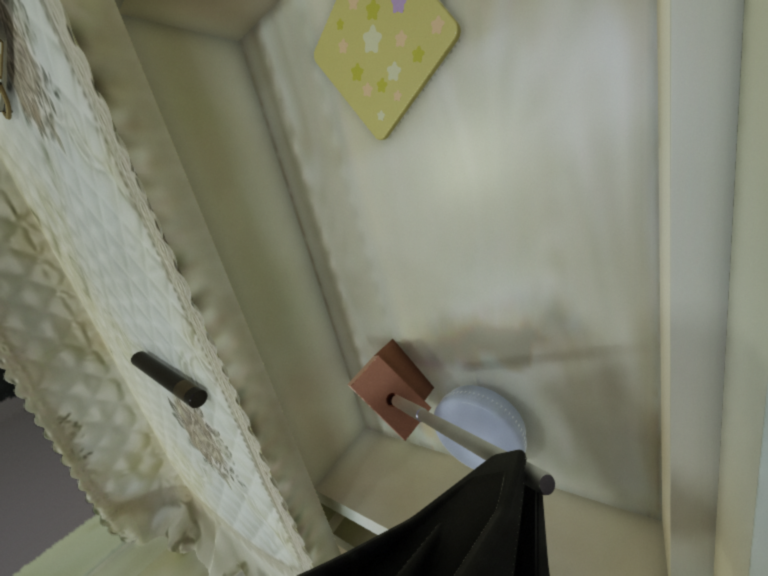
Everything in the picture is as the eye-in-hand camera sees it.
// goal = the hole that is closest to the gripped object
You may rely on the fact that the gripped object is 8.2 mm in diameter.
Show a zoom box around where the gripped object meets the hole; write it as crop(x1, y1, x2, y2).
crop(340, 350, 440, 450)
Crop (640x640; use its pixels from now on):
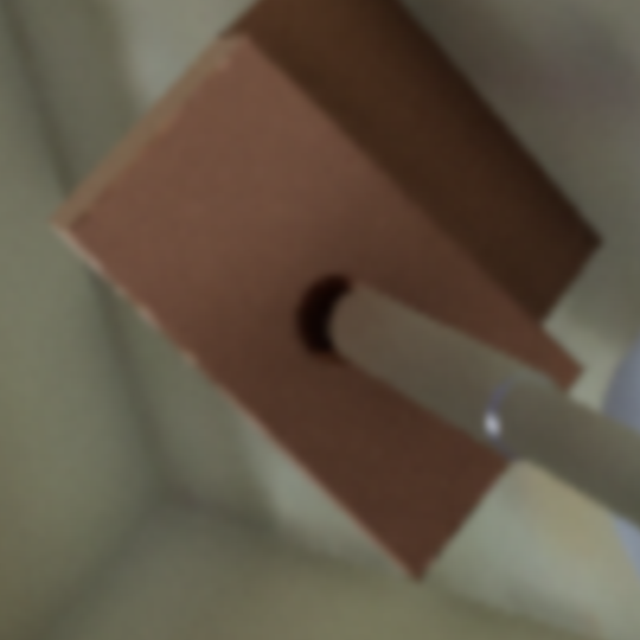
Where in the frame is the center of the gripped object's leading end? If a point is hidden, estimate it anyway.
(362, 325)
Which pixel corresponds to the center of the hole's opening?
(338, 319)
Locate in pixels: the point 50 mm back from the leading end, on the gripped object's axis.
(529, 418)
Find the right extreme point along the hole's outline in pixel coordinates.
(380, 318)
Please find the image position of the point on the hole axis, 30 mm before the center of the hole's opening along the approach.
(398, 346)
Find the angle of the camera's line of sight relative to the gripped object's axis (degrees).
21 degrees
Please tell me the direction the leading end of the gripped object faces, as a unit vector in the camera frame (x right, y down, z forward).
[-0.28, 0.16, 0.95]
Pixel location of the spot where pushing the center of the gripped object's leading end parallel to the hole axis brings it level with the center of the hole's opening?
(316, 305)
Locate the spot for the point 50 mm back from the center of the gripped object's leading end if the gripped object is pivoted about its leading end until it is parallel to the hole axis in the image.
(491, 382)
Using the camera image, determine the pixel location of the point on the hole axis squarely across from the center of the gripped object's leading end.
(386, 341)
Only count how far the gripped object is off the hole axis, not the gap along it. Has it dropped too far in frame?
No
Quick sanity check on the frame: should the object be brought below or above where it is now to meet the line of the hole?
Below
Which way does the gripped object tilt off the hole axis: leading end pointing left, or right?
left
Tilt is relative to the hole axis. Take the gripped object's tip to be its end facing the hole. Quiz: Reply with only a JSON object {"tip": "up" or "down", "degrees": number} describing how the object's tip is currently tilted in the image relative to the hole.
{"tip": "up", "degrees": 4}
